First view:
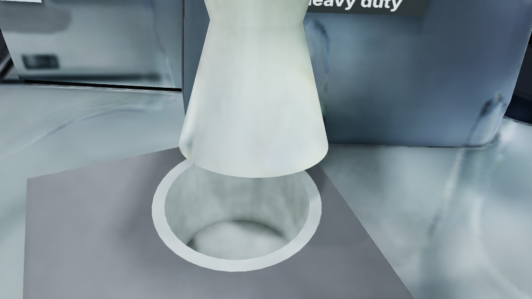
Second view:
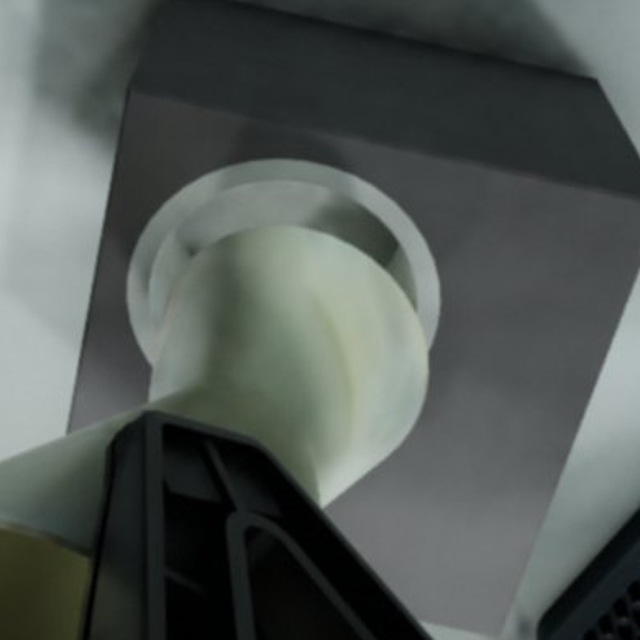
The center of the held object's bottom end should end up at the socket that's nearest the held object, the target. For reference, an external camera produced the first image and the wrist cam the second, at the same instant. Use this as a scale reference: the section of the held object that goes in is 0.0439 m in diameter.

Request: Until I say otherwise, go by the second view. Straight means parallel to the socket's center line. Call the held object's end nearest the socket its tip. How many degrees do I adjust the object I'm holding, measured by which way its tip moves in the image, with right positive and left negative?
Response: -12°

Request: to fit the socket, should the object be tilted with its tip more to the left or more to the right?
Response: left

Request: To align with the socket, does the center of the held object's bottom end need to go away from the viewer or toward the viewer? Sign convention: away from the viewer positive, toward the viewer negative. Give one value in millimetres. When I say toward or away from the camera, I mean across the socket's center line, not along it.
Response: 4.7

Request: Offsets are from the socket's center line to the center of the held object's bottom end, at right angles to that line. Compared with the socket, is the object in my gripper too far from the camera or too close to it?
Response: It's too close to the camera.

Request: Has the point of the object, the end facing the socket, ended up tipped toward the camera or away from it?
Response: Away from it

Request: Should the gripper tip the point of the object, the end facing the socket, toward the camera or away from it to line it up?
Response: Toward the camera
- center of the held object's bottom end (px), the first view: (254, 140)
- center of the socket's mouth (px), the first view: (237, 199)
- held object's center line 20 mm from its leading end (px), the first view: (255, 75)
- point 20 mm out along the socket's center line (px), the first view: (237, 154)
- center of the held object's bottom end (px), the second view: (289, 357)
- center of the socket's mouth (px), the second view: (281, 302)
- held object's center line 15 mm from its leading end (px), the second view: (265, 399)
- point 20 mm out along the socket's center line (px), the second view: (276, 364)
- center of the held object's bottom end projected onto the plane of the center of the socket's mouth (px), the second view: (294, 280)
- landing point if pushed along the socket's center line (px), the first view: (252, 198)

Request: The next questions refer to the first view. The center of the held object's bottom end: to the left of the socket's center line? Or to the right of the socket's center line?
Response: right
